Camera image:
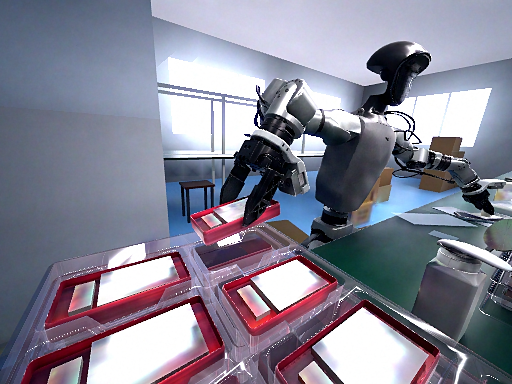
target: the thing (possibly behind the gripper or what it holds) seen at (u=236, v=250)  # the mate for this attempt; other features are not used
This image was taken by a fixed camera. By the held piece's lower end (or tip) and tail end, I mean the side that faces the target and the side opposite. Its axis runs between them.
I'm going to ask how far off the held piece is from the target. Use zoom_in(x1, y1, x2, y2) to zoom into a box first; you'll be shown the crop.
zoom_in(160, 170, 300, 310)
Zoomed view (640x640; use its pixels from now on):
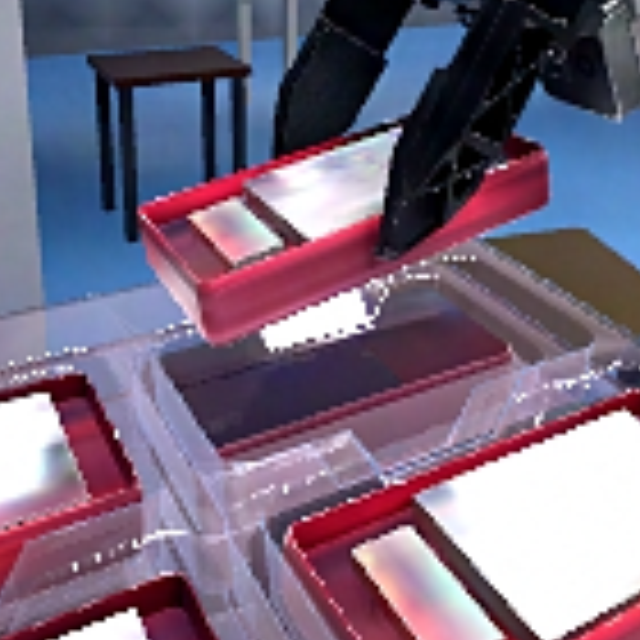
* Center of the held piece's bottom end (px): [354, 233]
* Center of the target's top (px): [349, 369]
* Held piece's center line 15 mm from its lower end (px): [347, 190]
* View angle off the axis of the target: 58°
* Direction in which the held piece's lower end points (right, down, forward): [0.10, 0.93, 0.36]
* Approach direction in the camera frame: [-0.04, 0.96, 0.26]
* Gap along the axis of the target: 48.7 mm
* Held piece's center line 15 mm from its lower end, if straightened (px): [355, 188]
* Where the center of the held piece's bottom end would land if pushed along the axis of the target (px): [351, 373]
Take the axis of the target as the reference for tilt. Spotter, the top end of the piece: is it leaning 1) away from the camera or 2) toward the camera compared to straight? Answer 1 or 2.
2
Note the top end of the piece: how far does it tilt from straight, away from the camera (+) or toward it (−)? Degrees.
-5°
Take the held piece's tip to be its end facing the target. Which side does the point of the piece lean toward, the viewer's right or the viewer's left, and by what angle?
The viewer's right, 9°
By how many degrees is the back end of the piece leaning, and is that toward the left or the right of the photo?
9°, toward the left.
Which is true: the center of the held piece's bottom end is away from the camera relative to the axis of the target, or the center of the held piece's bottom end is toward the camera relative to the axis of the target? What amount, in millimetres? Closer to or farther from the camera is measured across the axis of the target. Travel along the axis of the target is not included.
Unclear from this view: probably between 10.0 mm toward and 2.0 mm away. I'd look again from closer, or from another side.
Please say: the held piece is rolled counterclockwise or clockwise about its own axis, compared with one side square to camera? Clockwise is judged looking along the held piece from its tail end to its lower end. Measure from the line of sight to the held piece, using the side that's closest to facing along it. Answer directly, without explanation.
Counterclockwise
